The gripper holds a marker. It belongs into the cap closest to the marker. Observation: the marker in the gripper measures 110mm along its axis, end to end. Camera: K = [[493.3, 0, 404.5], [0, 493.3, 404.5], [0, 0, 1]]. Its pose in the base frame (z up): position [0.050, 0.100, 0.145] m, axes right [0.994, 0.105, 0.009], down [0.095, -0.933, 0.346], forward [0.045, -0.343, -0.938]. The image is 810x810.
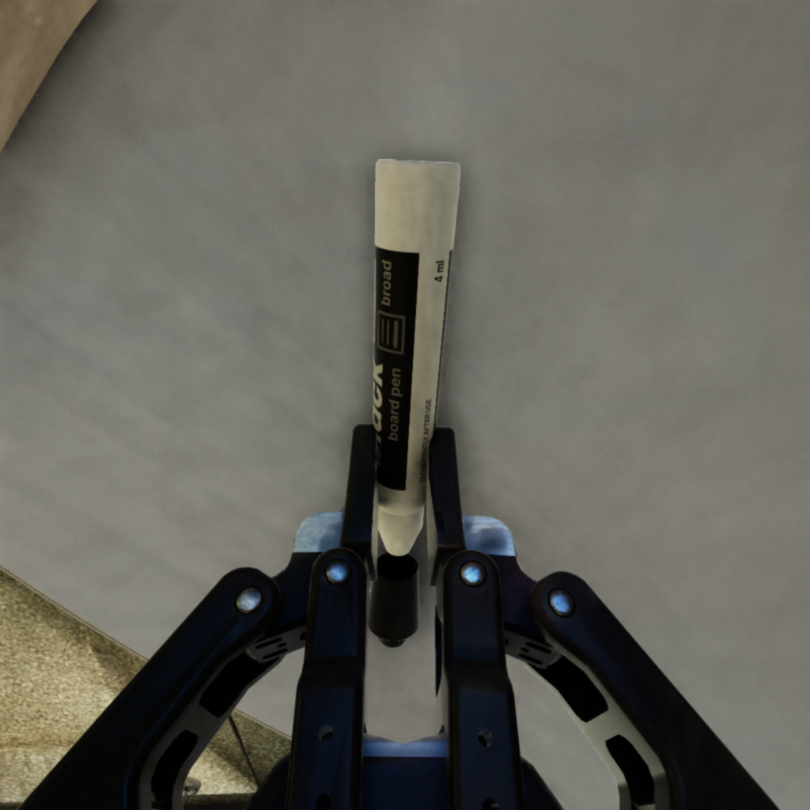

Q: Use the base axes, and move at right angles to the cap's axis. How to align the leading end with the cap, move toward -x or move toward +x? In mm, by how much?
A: 0.2 mm -x
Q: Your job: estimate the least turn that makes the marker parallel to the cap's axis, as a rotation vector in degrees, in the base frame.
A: [-7, 0, 0]
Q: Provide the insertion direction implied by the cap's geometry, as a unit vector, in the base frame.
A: [0.05, -1.00, 0.00]
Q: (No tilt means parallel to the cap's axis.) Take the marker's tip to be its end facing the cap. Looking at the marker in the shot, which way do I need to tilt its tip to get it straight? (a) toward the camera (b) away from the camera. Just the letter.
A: a
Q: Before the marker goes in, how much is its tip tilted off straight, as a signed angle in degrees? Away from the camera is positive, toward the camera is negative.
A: +7°
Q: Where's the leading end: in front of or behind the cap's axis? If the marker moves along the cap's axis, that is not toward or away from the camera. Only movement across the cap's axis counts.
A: in front
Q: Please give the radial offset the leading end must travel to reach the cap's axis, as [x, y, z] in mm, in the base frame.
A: [-0.2, 0.0, -4.2]
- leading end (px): (398, 546)
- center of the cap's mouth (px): (396, 566)
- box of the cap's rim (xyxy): [374, 553, 417, 581]
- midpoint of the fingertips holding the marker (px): (402, 444)
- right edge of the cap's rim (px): (417, 567)
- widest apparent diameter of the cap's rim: 43 px
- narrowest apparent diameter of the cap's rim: 28 px
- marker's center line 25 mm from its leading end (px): (401, 482)
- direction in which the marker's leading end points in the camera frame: [-0.05, 0.89, 0.46]
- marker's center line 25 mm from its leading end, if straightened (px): (401, 476)
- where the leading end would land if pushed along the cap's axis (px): (396, 574)
